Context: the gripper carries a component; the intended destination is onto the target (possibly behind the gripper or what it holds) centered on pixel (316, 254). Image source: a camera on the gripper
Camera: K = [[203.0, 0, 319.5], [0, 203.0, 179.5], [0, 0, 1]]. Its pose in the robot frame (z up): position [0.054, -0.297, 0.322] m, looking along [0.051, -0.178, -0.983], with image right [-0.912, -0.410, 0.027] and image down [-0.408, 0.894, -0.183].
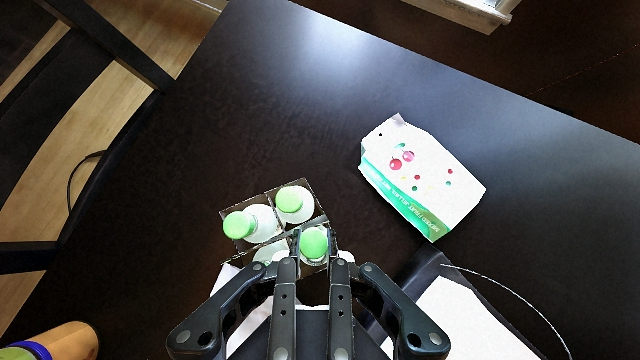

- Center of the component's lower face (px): (313, 241)
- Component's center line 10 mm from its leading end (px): (313, 242)
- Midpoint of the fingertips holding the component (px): (313, 237)
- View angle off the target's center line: 9.7°
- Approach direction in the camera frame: [-0.03, 0.18, 0.98]
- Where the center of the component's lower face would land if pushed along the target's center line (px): (313, 241)
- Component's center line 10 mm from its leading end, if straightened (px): (313, 242)

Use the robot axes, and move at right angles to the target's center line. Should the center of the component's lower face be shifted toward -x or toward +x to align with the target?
-x

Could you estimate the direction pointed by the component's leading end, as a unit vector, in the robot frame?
[-0.01, 0.01, -1.00]

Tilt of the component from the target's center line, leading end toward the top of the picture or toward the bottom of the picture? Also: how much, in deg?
0.8° down

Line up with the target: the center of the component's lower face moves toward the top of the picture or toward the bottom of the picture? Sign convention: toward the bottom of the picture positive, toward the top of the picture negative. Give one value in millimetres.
12

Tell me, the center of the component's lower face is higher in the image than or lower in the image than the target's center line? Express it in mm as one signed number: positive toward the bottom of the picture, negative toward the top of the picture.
-12

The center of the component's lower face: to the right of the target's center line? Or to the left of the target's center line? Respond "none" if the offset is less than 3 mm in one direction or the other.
none

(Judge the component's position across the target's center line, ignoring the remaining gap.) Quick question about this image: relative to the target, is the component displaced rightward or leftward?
It's displaced leftward.

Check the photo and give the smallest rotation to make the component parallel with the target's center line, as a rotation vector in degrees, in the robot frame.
[-1, 0, 0]

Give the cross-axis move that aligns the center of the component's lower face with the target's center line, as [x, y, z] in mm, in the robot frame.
[-7.1, 10.3, 0.0]
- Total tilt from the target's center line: 0.8°
